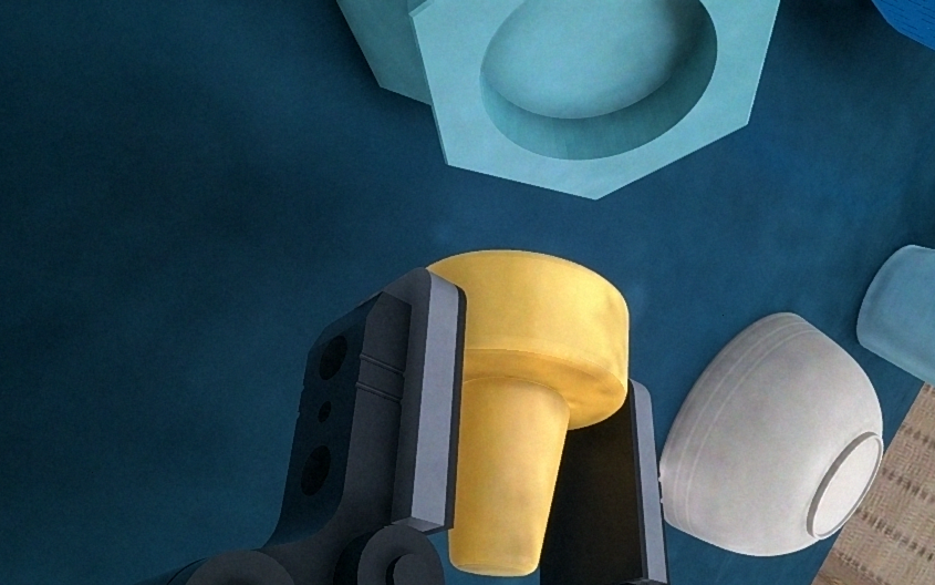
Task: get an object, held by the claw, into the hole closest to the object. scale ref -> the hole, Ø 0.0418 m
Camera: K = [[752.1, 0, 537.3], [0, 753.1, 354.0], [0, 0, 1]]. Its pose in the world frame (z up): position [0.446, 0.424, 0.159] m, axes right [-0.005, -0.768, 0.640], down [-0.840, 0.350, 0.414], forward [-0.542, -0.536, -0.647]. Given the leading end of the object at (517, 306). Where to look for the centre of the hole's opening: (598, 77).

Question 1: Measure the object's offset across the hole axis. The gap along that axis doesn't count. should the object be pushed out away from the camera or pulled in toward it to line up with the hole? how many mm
pulled in toward the camera, 15.1 mm

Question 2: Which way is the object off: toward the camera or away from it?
Away from the camera, 15.1 mm.

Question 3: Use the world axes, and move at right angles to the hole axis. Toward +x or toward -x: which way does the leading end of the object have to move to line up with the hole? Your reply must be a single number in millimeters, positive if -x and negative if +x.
-16.3

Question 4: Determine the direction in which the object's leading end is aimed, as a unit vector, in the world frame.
[0.54, -0.59, -0.60]

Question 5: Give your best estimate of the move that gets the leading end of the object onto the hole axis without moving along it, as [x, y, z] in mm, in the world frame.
[16.3, -9.7, 17.1]

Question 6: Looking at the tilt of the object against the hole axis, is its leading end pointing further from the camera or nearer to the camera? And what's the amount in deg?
Nearer, 1.3°

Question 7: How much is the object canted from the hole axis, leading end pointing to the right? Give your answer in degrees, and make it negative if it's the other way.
11.1

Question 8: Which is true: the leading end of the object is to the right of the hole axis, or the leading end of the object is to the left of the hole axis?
Left

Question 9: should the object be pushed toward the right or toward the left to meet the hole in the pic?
toward the right

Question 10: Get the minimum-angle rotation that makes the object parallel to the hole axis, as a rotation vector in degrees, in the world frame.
[9, 6, 3]

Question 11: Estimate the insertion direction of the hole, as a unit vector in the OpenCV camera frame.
[-0.12, -0.88, 0.45]

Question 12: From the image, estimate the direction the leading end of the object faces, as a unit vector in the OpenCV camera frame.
[0.07, -0.91, 0.41]

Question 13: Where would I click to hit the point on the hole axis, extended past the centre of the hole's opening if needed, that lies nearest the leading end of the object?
(632, 235)

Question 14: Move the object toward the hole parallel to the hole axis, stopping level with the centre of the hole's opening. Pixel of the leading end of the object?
(498, 156)

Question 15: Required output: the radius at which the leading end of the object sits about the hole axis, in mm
25.5 mm
